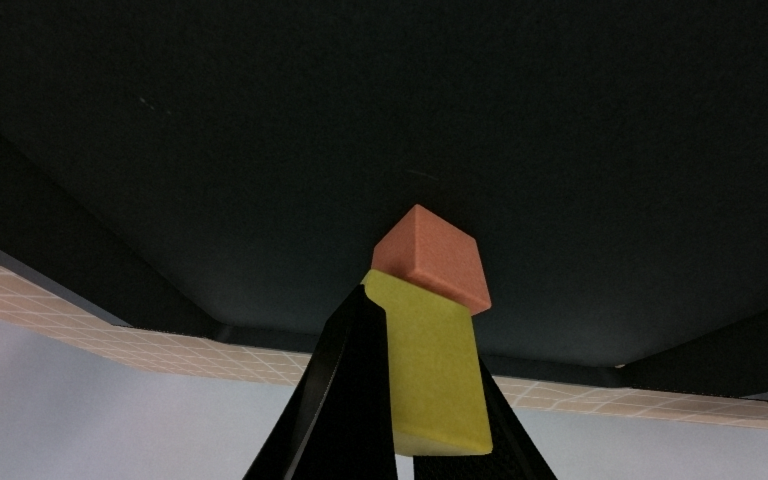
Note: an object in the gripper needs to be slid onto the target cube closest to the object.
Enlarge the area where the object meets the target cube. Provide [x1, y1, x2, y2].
[230, 140, 570, 480]
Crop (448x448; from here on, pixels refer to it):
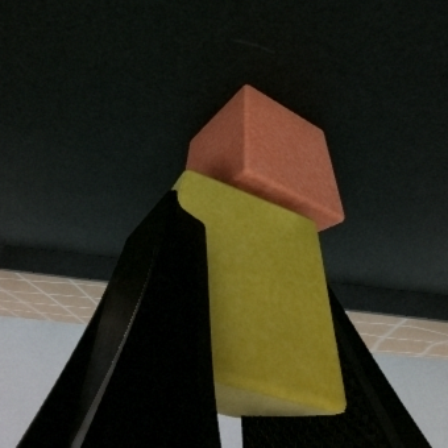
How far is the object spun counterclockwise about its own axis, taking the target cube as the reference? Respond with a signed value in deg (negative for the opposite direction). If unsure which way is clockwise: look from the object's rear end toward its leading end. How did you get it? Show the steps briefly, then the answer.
Across its leading end, its midline runs from [159, 203] to [275, 246]
Matched to the target cube, that would run from [163, 199] to [270, 249]
So it's rolled about 8° counterclockwise
Answer: 8
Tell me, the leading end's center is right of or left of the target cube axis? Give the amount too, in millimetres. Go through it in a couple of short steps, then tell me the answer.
Leading end at [220, 226], target cube at [255, 223]
Gap along the axis ≈ 5.1 mm
Pushed straight on, it lands at [221, 208]
Its miss has a component of 34.6 px left
Scale that way ≈ 3.59 px/mm
Offset = 34.6 / 3.59 = 9.6 mm
Answer: 9.6 mm left
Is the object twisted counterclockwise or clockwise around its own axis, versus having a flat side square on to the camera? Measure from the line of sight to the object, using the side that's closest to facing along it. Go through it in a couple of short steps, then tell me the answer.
Across its leading end, its midline runs from [159, 203] to [275, 246]
Square to the camera, that would run from [156, 218] to [286, 234]
So it's rolled about 25° clockwise
Answer: Clockwise
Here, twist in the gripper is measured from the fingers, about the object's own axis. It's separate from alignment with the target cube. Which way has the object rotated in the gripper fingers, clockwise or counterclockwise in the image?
Counterclockwise
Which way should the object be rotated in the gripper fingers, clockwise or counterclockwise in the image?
Clockwise
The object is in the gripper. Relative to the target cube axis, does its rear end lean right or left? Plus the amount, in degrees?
1° left
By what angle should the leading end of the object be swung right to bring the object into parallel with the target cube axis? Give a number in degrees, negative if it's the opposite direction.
-1
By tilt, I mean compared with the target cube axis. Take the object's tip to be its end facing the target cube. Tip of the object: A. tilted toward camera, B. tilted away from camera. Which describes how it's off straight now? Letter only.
B
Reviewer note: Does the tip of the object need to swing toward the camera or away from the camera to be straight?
The tip needs to swing 3° toward the camera.
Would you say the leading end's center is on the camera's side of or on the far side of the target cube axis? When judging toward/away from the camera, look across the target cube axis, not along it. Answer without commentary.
Camera's side
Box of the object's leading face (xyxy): [139, 164, 317, 268]
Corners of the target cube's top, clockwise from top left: [174, 223], [246, 170], [347, 222], [262, 258]
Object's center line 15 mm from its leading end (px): [214, 285]
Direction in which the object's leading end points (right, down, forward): [0.13, -0.66, 0.74]
